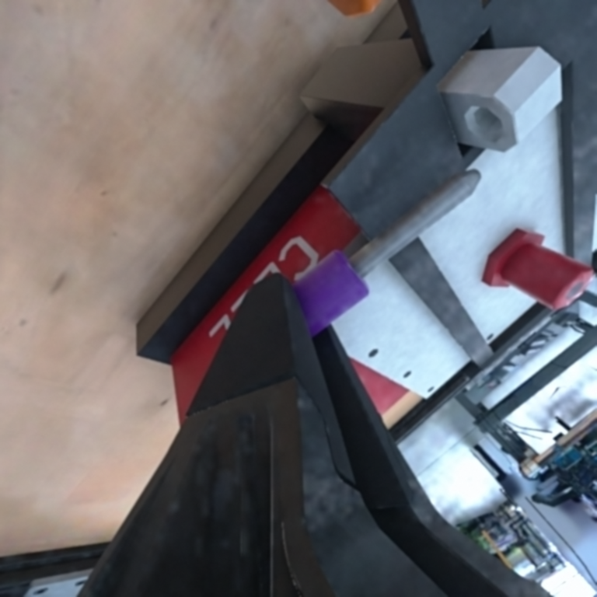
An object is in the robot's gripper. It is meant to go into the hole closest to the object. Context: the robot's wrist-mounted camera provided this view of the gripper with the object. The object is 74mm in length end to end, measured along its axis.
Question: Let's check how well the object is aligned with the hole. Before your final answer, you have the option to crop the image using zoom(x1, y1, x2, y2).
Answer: zoom(277, 40, 597, 360)
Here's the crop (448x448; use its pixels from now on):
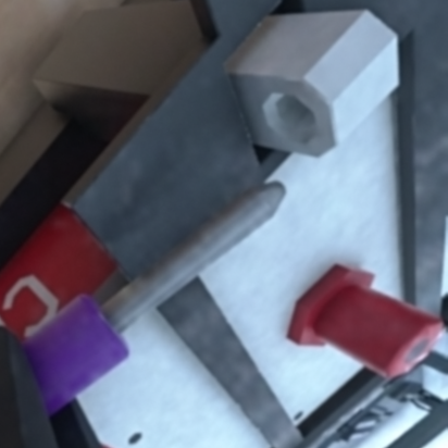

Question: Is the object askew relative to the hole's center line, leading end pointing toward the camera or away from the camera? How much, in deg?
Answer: toward, 5°

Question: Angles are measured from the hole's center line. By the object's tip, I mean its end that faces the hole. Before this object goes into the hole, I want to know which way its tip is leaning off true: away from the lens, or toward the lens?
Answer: Toward the lens

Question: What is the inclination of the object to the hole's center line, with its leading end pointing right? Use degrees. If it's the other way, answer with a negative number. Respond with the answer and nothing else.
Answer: 8

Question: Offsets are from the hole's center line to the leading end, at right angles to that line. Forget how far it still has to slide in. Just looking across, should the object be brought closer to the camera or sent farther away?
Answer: farther away

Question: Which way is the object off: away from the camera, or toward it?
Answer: toward
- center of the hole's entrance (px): (290, 119)
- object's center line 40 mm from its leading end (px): (84, 341)
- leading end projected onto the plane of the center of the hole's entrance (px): (337, 129)
